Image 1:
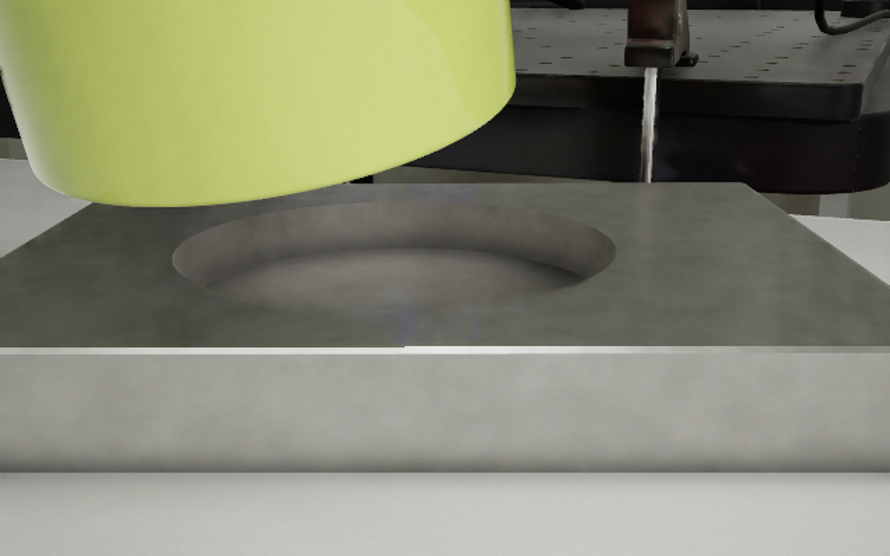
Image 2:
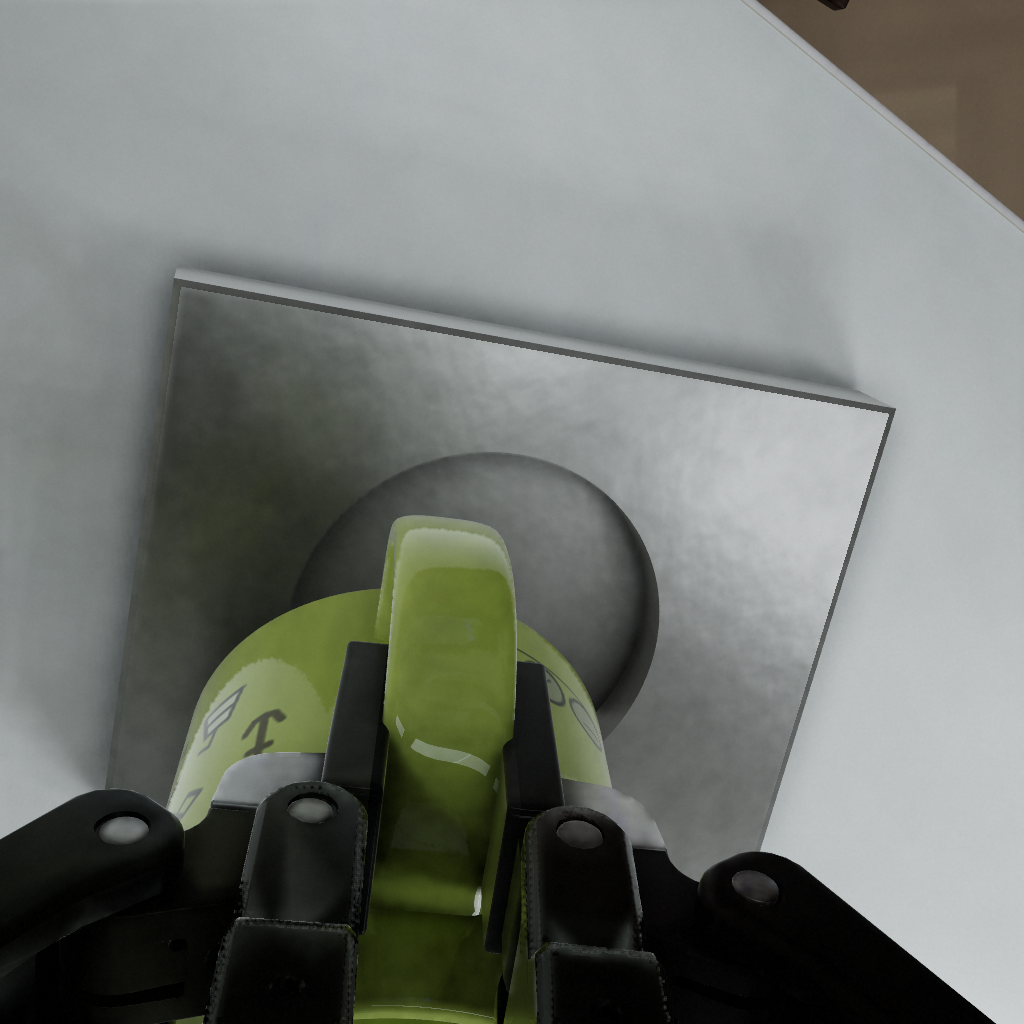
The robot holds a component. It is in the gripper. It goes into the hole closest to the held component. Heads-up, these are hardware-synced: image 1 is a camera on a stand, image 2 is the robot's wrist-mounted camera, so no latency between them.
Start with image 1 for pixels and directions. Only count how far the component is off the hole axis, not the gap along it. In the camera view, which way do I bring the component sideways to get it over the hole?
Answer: To the right
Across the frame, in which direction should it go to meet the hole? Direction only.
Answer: right
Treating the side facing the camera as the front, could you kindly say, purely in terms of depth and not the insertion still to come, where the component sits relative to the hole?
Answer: In front of it
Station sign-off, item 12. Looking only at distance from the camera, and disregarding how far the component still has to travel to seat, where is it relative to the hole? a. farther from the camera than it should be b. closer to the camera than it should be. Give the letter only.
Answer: b
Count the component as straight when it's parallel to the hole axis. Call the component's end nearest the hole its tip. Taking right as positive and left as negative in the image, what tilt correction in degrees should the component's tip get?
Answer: -8°
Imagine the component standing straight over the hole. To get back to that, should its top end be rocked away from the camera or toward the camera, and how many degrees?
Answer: Away from the camera, 11 degrees.
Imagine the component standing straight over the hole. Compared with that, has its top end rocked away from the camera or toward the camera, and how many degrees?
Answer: Toward the camera, 11 degrees.
